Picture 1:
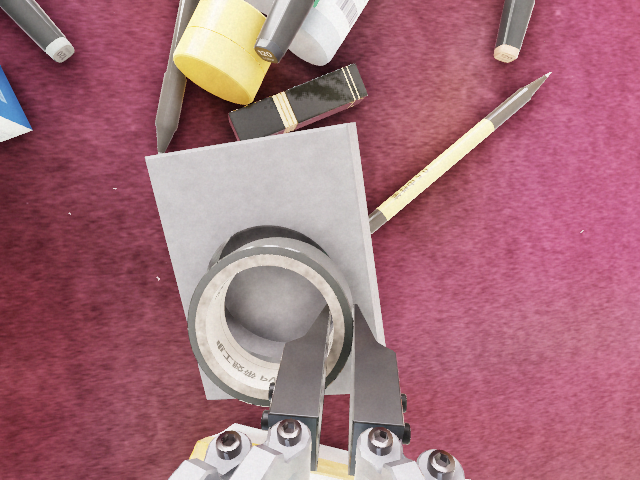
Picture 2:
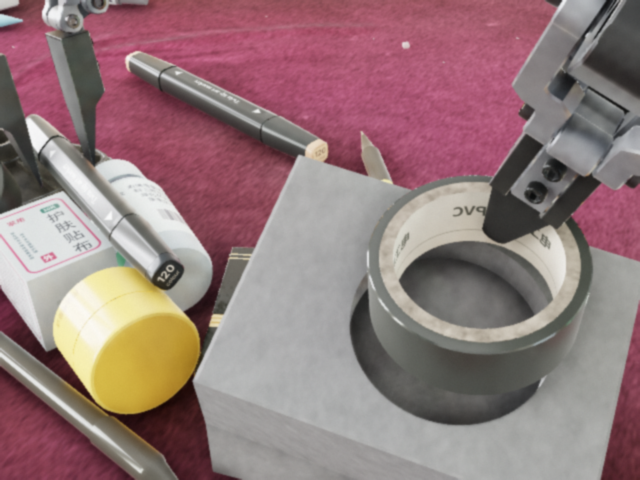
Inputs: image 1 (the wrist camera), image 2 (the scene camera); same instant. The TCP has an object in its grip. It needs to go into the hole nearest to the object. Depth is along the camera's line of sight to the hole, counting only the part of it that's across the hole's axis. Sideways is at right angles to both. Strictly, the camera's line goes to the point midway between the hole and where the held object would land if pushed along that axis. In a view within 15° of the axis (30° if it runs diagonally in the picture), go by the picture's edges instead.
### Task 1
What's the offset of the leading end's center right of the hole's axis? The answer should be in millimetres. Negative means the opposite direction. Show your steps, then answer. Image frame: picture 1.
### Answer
Leading end at (279, 310), hole at (272, 294)
Gap along the axis ≈ 8.3 mm
Pushed straight in, it lands at (284, 301)
Its miss has a component of 11.8 px right
Scale that way ≈ 2.4 px/mm
Offset = 11.8 / 2.4 = 4.9 mm
=> 4.9

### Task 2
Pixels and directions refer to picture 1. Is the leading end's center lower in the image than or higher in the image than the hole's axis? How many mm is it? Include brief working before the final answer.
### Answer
Leading end at (279, 310), hole at (272, 294)
Gap along the axis ≈ 8.3 mm
Pushed straight in, it lands at (284, 301)
Its miss has a component of 6.3 px down in the image
Scale that way ≈ 2.28 px/mm
Offset = 6.3 / 2.28 = 2.8 mm
=> 2.8 mm lower

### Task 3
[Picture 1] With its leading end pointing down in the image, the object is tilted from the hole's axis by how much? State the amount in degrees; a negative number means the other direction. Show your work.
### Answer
Leading end at (279, 310)
20 mm back along its center line: (269, 327)
If it were straight, that would be at (265, 334)
The difference has a component of 7.4 px up in the image
At about 2.63 px/mm, that's 7.4 / 2.63 = 2.8 mm
Its rear end leans asin(2.8 / 20) = 8° that way, so its leading end points down in the image
=> 8

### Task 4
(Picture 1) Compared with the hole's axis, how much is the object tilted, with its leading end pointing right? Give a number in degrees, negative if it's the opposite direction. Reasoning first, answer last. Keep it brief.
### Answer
Leading end at (279, 310)
20 mm back along its center line: (269, 327)
If it were straight, that would be at (265, 334)
The difference has a component of 4.9 px right
At about 2.83 px/mm, that's 4.9 / 2.83 = 1.7 mm
Its rear end leans asin(1.7 / 20) = 5° that way, so its leading end points left
=> -5
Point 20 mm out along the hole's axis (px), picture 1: (258, 315)
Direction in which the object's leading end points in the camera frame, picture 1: [0.07, -0.13, 0.99]
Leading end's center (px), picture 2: (473, 303)
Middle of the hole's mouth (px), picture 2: (452, 325)
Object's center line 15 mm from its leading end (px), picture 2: (476, 271)
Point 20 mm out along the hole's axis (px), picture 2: (462, 294)
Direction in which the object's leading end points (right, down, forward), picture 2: [0.07, 0.61, 0.79]
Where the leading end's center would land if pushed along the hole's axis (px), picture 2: (468, 316)

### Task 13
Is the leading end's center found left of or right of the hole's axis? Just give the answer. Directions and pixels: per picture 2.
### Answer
Right

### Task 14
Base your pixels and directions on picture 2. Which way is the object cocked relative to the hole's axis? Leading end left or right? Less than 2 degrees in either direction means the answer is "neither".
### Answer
Right

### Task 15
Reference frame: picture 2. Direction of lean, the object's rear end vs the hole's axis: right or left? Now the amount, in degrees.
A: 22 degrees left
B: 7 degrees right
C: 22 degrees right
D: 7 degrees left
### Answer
D
